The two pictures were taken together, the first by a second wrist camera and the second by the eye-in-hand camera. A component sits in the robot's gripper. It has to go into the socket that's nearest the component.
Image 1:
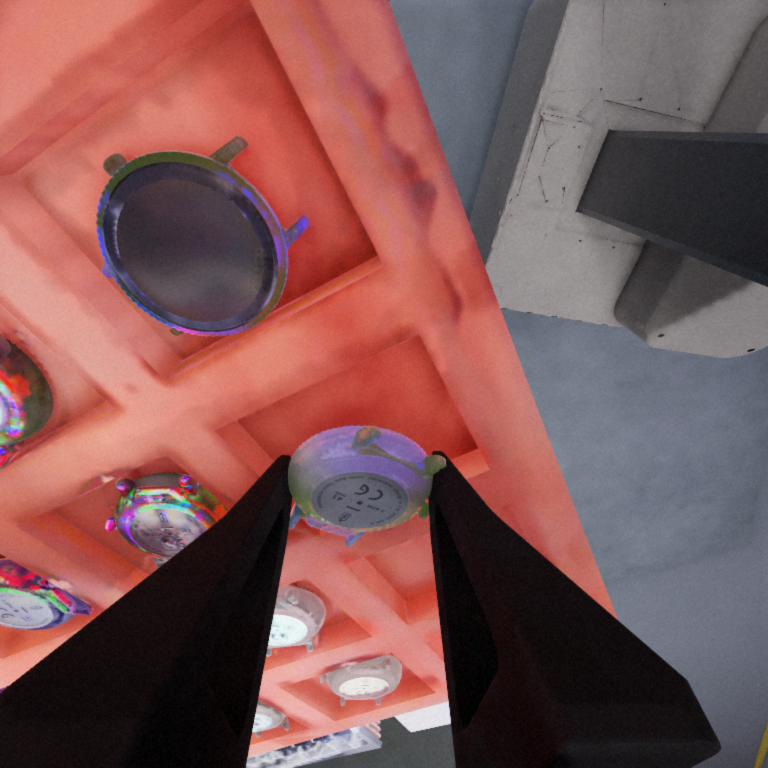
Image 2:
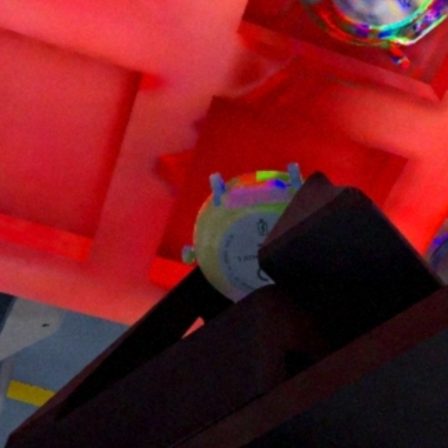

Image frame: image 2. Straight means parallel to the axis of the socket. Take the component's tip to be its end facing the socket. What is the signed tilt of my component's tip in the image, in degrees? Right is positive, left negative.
3°
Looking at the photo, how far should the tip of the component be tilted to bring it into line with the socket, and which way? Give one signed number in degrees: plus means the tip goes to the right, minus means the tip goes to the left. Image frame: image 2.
-3°
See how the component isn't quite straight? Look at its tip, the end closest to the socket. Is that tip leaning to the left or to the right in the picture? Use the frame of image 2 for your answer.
Right
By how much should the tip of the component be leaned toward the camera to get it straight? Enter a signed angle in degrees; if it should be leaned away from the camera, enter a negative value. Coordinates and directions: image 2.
7°
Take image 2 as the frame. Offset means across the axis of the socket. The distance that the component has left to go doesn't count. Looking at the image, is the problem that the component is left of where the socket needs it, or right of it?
It's left of it.
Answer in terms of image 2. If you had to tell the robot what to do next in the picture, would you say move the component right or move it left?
I'd say move it right.
